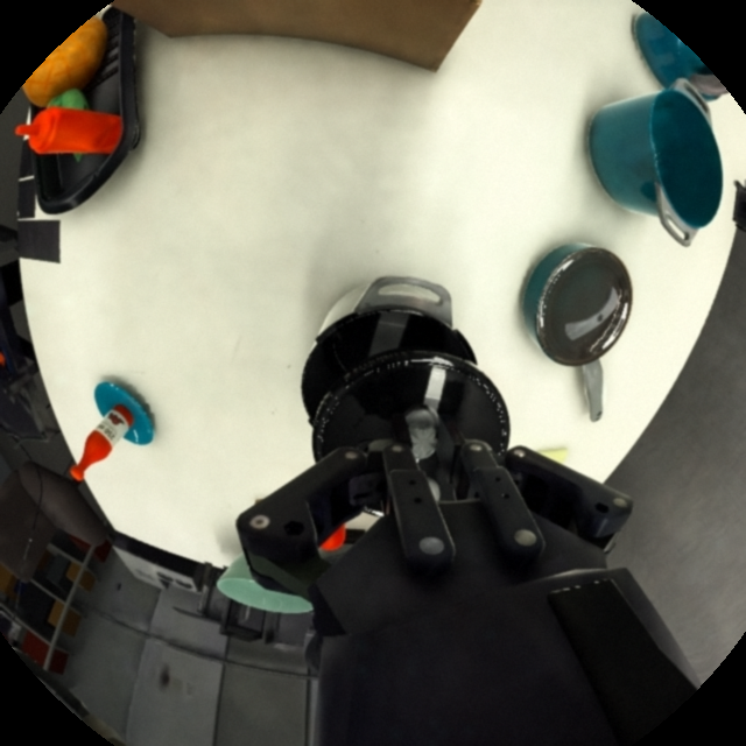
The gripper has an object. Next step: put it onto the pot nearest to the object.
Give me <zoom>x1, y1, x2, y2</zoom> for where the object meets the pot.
<zoom>240, 220, 600, 580</zoom>
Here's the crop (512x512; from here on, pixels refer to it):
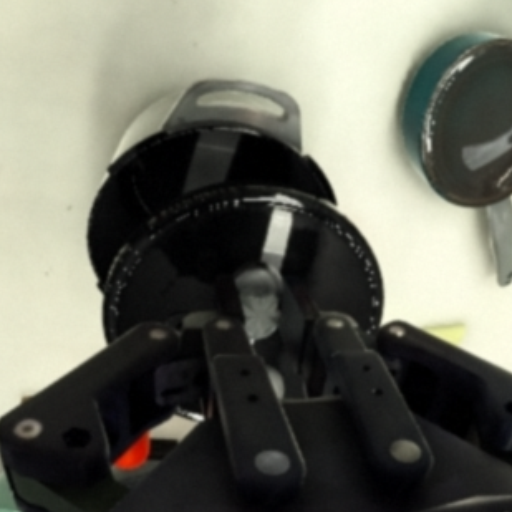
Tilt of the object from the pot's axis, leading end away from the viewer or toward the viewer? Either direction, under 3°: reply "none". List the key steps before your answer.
Leading end at (244, 313)
10 mm back along its center line: (246, 326)
If it were straight, that would be at (247, 329)
The difference has a component of 2.9 px toward the viewer
At about 1.63 px/mm, that's 2.9 / 1.63 = 1.8 mm
Its tail end leans asin(1.8 / 10) = 10° that way, so its leading end points away from the viewer
So: away
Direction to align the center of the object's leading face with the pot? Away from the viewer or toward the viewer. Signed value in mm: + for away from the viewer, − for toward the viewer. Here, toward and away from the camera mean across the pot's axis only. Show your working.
Leading end at (244, 313), pot at (212, 247)
Gap along the axis ≈ 20.4 mm
Pushed straight on, it lands at (239, 284)
Its miss has a component of 40.8 px away from the viewer
Scale that way ≈ 1.71 px/mm
Offset = 40.8 / 1.71 = 23.9 mm
So: -23.9
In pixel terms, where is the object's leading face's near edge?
(225, 180)
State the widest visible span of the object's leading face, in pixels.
273 px
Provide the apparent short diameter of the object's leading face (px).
229 px
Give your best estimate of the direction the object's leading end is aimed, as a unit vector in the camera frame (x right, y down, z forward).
[0.01, -0.35, 0.94]
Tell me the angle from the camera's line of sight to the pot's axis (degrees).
35°
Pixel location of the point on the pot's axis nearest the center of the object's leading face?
(216, 275)
